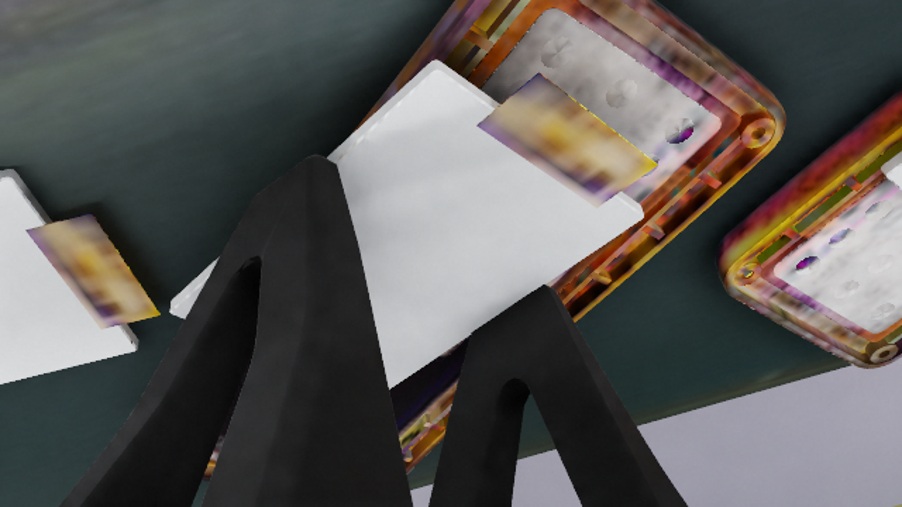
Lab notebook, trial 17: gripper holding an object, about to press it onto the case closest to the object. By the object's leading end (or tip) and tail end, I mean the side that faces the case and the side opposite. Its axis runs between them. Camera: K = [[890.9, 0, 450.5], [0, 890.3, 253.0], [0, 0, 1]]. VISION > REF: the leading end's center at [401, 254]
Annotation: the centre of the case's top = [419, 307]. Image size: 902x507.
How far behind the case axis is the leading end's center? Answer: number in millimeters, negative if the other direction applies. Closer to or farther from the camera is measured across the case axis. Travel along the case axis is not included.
-20
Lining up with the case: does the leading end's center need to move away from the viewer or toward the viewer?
Away
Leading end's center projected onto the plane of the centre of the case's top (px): [396, 222]
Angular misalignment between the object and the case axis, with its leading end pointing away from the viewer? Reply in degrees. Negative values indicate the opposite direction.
-5
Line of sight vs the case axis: 48 deg
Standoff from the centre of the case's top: 7 mm
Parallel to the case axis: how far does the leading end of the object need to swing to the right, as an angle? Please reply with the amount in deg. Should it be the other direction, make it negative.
-2
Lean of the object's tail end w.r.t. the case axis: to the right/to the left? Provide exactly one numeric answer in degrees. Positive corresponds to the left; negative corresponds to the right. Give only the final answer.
2
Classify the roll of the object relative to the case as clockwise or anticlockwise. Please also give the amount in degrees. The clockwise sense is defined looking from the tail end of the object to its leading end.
Clockwise, 7 deg
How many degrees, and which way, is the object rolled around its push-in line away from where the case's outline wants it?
7° clockwise.
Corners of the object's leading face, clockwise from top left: [169, 300], [434, 56], [642, 205], [379, 385]
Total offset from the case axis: 20 mm
